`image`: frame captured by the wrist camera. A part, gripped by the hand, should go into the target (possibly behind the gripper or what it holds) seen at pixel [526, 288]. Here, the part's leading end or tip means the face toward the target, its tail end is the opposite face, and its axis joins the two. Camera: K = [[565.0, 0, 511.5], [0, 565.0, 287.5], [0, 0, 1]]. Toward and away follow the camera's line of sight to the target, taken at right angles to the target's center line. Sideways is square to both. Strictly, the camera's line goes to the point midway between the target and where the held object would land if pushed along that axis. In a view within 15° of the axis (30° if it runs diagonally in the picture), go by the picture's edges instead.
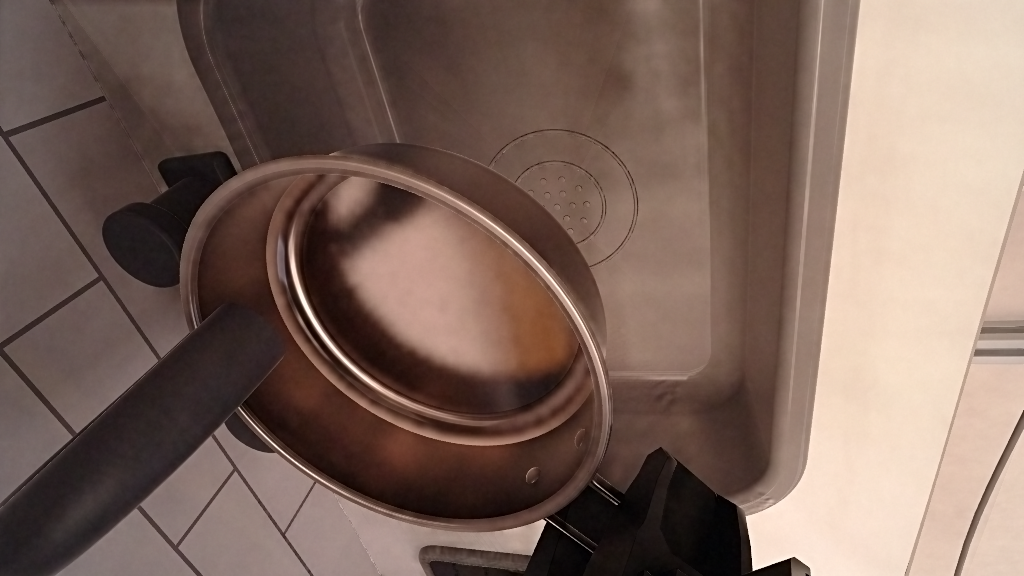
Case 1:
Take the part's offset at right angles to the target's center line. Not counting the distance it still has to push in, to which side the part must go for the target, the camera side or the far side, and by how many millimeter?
To the far side, 18 mm.

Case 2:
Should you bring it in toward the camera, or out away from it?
Out away from it

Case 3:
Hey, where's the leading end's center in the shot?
[436, 304]

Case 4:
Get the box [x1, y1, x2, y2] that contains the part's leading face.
[290, 145, 599, 421]

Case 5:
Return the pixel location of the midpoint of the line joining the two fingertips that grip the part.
[642, 484]

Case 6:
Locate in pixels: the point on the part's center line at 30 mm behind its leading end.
[380, 386]

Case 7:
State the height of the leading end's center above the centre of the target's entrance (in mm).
45 mm

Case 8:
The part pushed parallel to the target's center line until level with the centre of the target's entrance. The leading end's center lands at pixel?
[484, 219]

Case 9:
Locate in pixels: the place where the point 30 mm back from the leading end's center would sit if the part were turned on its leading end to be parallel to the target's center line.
[388, 388]
